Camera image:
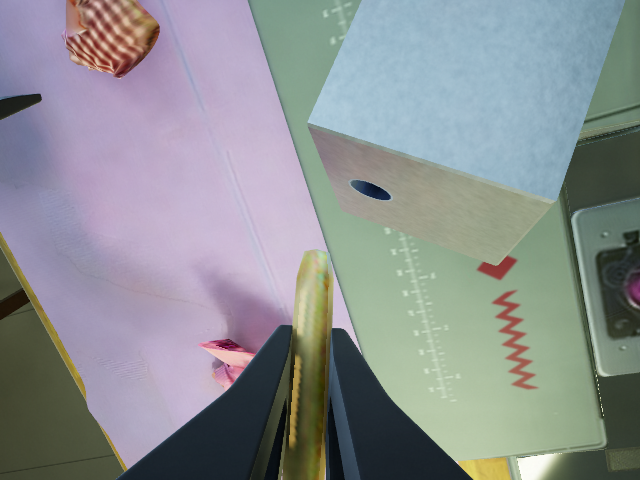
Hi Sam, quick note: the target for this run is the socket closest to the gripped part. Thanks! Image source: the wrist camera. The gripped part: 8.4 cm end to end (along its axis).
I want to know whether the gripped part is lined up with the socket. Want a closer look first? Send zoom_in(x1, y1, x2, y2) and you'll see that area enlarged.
zoom_in(170, 0, 540, 370)
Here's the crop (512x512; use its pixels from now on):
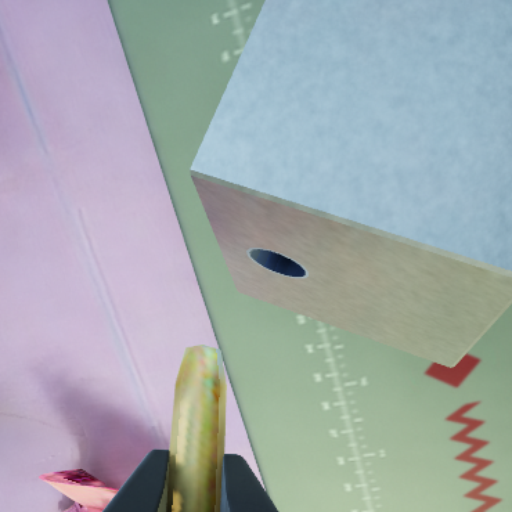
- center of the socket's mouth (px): [277, 263]
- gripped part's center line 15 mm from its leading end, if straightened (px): [168, 427]
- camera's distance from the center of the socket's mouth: 12.1 cm
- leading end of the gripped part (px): [203, 344]
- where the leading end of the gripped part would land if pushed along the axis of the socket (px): [243, 249]

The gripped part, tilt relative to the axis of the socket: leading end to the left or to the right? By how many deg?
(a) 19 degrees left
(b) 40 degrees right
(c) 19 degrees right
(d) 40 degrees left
a

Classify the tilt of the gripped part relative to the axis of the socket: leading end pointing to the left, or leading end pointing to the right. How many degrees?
19 degrees left
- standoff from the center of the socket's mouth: 17.9 mm
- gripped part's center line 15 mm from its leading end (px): [197, 434]
